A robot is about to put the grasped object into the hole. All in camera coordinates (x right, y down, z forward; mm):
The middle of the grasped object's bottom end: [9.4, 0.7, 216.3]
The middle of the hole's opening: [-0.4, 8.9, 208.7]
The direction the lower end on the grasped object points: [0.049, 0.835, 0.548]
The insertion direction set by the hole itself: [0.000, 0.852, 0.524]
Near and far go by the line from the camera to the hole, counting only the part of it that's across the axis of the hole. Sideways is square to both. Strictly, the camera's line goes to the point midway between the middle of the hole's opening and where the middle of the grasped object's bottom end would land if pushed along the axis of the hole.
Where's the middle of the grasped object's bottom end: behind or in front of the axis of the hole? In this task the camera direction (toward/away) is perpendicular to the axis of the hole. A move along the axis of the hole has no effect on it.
behind
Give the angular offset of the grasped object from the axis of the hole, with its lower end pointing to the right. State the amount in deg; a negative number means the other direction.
2.7
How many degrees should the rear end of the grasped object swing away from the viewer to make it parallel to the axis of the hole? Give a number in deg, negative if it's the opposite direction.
1.7
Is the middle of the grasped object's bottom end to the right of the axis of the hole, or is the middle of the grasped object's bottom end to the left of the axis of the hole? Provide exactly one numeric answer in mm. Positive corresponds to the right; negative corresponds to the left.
9.6
